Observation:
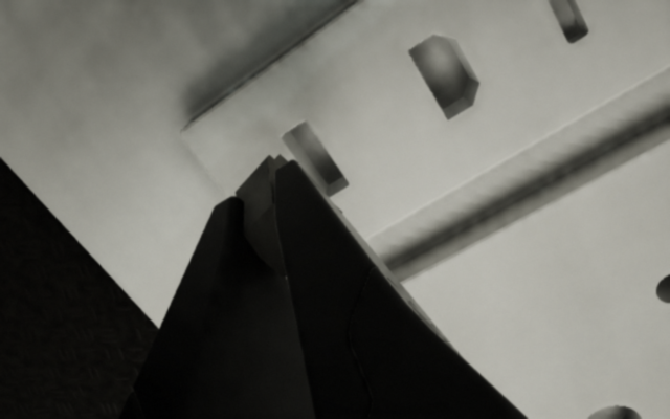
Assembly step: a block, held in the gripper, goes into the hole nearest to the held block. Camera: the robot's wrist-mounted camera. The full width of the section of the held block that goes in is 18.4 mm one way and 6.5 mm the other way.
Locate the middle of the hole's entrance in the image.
[315, 161]
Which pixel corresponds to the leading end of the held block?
[301, 193]
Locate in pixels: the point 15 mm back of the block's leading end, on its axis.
[289, 218]
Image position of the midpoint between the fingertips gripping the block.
[269, 201]
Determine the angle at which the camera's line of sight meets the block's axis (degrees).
20°
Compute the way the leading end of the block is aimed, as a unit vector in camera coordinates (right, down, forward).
[0.09, -0.33, 0.94]
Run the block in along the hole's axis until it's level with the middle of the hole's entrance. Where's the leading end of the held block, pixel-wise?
[310, 169]
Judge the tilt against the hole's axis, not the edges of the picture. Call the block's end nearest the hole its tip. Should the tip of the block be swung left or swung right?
It should be swung left.
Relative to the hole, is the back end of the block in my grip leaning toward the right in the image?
No
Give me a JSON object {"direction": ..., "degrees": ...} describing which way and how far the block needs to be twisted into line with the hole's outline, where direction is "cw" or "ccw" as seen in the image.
{"direction": "cw", "degrees": 13}
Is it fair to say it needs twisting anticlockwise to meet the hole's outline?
No
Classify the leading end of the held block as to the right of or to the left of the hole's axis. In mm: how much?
left, 0.4 mm
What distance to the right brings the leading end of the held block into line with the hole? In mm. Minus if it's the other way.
0.4
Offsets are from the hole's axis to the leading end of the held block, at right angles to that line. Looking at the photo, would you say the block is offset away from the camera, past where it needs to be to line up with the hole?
Yes
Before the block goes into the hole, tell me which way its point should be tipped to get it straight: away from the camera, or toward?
Toward
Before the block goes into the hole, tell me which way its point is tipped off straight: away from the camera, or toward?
Away
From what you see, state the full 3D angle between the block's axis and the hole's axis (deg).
3°
